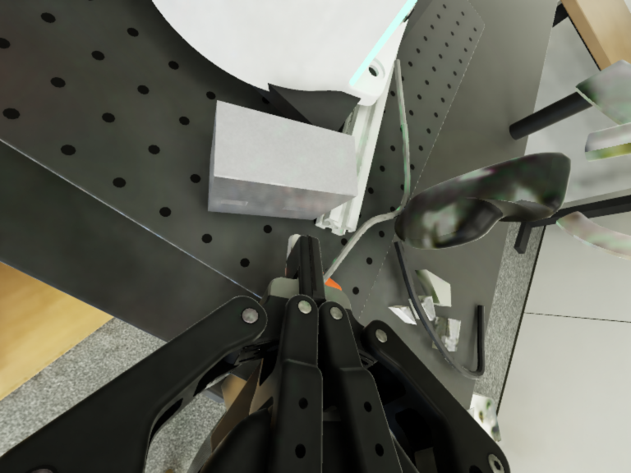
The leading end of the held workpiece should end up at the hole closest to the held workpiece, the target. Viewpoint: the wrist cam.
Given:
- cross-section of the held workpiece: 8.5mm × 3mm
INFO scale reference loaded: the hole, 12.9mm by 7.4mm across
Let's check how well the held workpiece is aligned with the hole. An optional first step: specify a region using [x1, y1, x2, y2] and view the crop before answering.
[250, 160, 350, 260]
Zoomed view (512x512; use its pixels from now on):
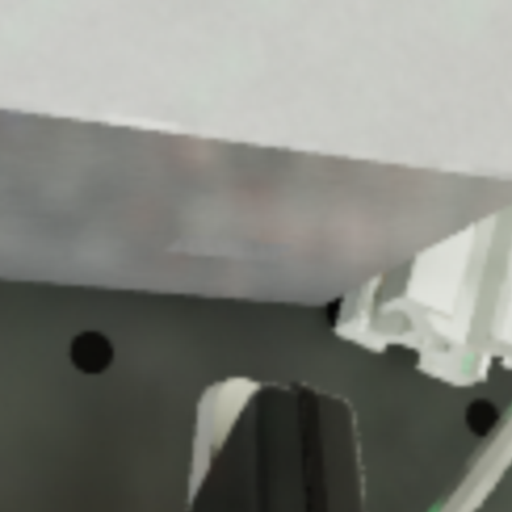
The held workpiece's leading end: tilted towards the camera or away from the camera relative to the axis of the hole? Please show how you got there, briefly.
If it were straight, the held workpiece would be seen about 80° from end-on
It's seen about 71° from end-on
Its back end leans 80 - 71 = 9° towards the camera, so its leading end points away from the camera
Answer: away
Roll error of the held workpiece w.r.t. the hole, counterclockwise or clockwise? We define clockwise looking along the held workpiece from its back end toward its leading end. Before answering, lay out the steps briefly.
Across its leading end, its midline runs from (217, 373) to (263, 391)
Matched to the hole, that would run from (212, 376) to (268, 388)
So it's rolled about 19° clockwise
Answer: clockwise
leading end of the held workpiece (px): (240, 382)
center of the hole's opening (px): (229, 248)
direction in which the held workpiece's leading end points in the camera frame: [0.07, -0.94, 0.33]
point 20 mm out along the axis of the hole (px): (231, 423)
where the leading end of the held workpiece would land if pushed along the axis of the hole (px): (238, 246)
